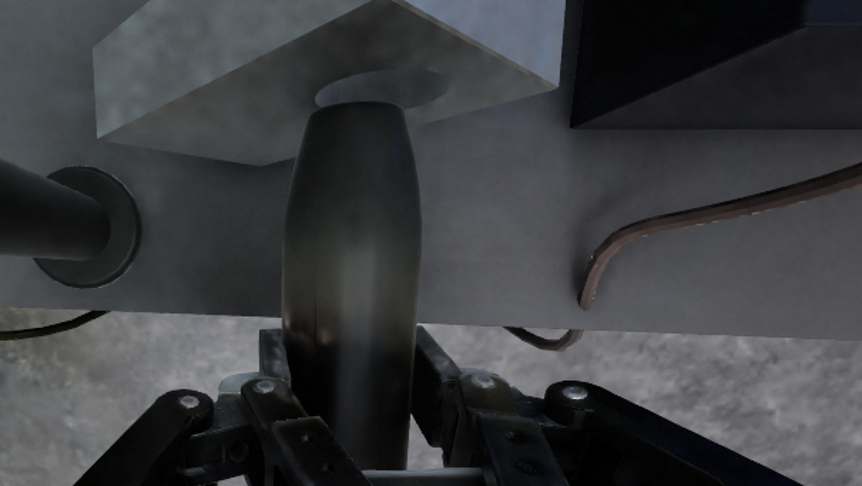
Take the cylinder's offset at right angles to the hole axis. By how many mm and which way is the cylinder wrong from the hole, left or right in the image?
6.4 mm left

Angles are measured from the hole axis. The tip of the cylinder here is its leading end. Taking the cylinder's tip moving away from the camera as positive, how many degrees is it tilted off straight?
-6°

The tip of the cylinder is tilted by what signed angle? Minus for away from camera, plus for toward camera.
+6°

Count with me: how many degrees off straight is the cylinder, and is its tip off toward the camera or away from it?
6 degrees, toward the camera.
